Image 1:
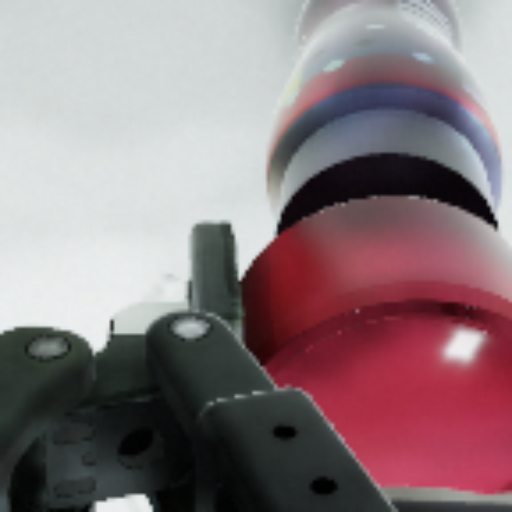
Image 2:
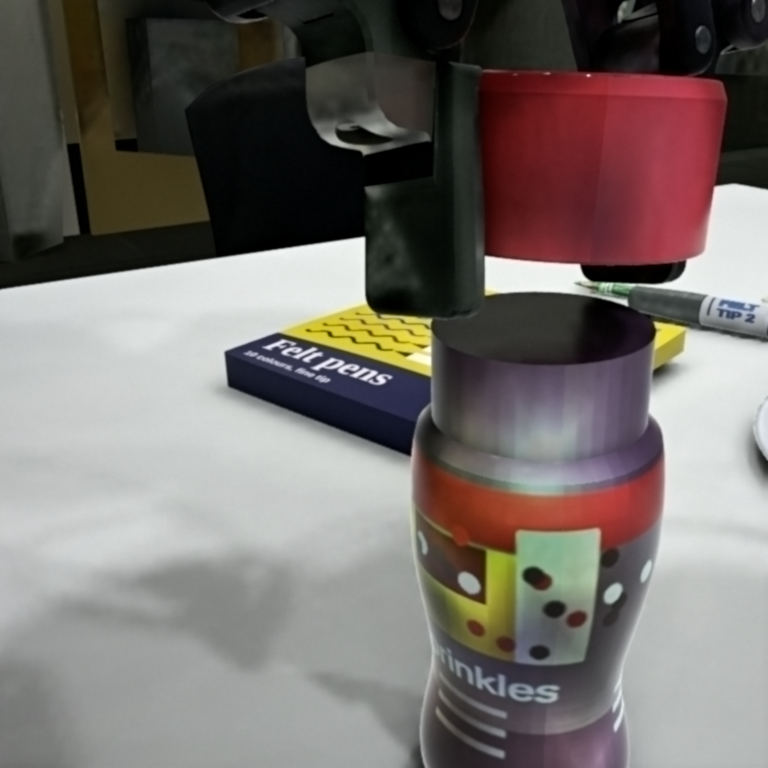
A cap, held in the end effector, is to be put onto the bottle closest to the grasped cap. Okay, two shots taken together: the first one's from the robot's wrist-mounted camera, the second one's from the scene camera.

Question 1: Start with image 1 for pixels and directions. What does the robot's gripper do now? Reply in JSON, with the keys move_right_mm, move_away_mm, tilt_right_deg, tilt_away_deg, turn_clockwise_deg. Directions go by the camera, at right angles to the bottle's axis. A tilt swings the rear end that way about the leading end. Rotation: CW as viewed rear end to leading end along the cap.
{"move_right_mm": 2.1, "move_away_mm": -3.2, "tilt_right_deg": -6, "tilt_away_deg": 1, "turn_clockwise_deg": 0}

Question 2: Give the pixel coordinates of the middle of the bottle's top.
(385, 251)

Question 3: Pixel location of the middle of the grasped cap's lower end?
(377, 321)

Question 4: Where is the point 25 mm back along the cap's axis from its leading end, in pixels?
(398, 422)

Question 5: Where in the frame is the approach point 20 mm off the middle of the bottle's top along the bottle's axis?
(389, 318)

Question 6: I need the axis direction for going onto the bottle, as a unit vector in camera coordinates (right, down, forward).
[0.14, -0.52, 0.85]

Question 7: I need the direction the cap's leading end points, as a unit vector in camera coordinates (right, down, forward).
[0.04, -0.50, 0.87]

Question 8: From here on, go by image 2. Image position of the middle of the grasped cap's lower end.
(555, 239)

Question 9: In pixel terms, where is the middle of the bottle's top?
(541, 323)

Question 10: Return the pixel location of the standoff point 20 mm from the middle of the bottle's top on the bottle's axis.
(547, 217)

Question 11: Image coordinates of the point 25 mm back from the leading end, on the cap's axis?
(568, 91)

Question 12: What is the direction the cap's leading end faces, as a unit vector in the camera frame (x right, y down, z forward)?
[-0.03, 0.95, 0.30]

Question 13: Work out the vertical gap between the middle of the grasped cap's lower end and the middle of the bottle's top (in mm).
16.7 mm

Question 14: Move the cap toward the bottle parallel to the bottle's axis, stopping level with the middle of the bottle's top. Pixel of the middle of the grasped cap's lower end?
(550, 329)

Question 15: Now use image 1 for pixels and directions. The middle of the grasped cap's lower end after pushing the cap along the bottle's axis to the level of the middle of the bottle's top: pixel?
(374, 265)

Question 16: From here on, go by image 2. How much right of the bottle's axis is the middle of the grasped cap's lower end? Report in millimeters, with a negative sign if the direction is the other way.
1.7

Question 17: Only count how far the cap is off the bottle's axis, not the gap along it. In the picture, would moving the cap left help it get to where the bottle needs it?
Yes
